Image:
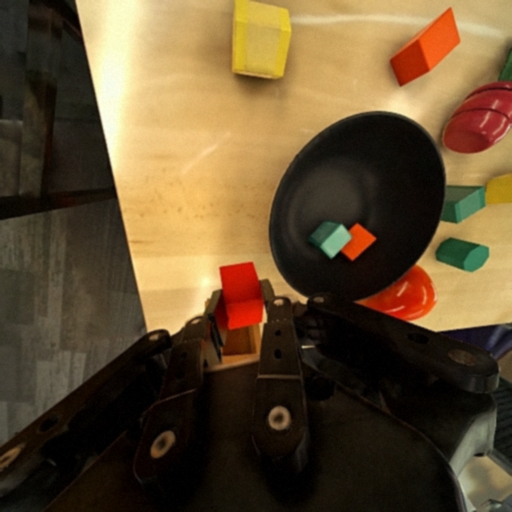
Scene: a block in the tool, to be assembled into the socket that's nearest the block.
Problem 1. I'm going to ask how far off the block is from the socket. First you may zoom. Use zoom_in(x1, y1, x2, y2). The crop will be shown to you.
zoom_in(170, 240, 310, 380)
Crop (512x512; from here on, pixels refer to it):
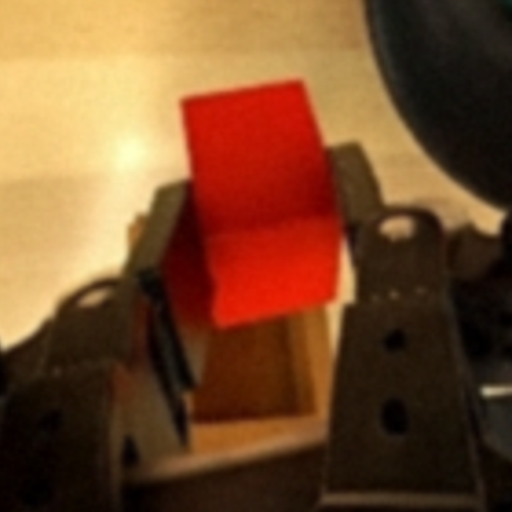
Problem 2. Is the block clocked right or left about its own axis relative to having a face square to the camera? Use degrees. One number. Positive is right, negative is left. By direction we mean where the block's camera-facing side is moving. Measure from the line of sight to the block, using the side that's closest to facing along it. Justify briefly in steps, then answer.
Across its leading end, its midline runs from [204, 255] to [318, 232]
Square to the camera, that would run from [203, 248] to [319, 239]
So it's rolled about 8° right
Final answer: 8
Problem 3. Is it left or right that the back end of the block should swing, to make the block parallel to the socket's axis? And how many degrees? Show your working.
Leading end at [262, 244]
30 mm back along its center line: [258, 168]
If it were straight, that would be at [279, 162]
The difference has a component of 19.2 px left
At about 4.79 px/mm, that's 19.2 / 4.79 = 4.0 mm
Its back end leans asin(4.0 / 30) = 8° that way, so its leading end points right
Final answer: Right, 8°
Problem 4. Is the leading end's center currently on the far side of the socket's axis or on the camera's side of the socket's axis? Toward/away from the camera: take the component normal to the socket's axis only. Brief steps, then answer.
Leading end at [262, 244], socket at [249, 340]
Gap along the axis ≈ 26.0 mm
Pushed straight in, it lands at [250, 300]
Its miss has a component of 38.7 px away from the camera
Scale that way ≈ 3.68 px/mm
Offset = 38.7 / 3.68 = 10.5 mm
Final answer: Far side
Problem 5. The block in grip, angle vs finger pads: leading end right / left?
Left
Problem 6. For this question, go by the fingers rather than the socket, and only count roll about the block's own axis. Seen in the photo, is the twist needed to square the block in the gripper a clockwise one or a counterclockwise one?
It's a clockwise twist.
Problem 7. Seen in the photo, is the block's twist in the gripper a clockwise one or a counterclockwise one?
It's a counterclockwise twist.
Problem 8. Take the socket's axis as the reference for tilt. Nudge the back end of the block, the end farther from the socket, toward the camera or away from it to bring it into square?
Away from it
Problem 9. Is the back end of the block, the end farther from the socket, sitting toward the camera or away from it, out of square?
Toward the camera
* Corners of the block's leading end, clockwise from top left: [194, 191], [301, 171], [338, 302], [215, 330]
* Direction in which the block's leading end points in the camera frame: [-0.03, 0.70, 0.71]
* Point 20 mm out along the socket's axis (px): [258, 298]
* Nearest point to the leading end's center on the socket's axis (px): [261, 284]
